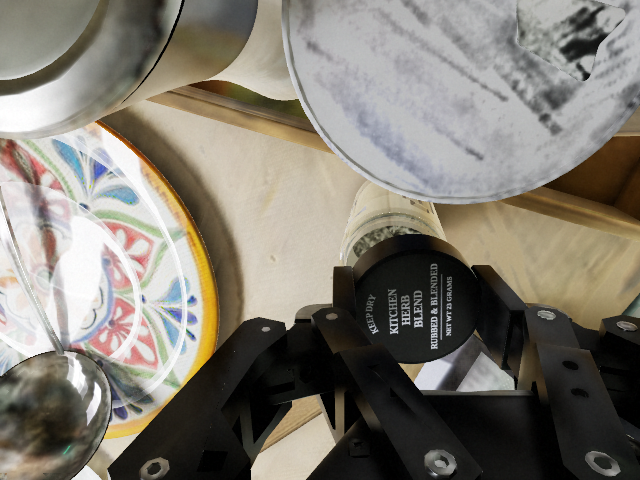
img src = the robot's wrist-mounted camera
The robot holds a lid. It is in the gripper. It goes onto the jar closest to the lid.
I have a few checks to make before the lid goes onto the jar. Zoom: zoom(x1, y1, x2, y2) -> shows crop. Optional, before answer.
zoom(260, 210, 480, 430)
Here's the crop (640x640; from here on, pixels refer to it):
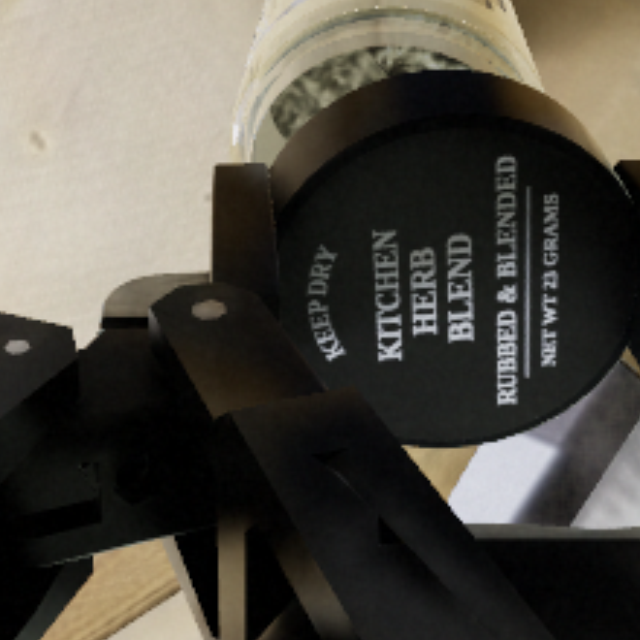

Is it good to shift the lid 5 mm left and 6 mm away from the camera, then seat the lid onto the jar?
Not yet. That move goes the wrong way. Swing the lid's rear end 7° left and 4° toward the camera, pivoting on its leading end. Shift the lid 5 mm left and 6 mm toward the camera. Then push it straight on.

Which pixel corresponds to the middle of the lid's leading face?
[433, 236]

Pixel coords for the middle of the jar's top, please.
[390, 184]

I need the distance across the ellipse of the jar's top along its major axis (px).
322 px

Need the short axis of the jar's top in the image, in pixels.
290 px

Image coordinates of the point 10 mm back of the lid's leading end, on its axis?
[446, 276]

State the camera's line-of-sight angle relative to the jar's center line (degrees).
24°

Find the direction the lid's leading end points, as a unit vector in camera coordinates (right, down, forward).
[0.02, -0.39, 0.92]

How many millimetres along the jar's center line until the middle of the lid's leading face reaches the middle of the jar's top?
5 mm

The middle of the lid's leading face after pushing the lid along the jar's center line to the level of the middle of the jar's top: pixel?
[431, 219]

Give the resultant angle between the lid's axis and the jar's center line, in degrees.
8°
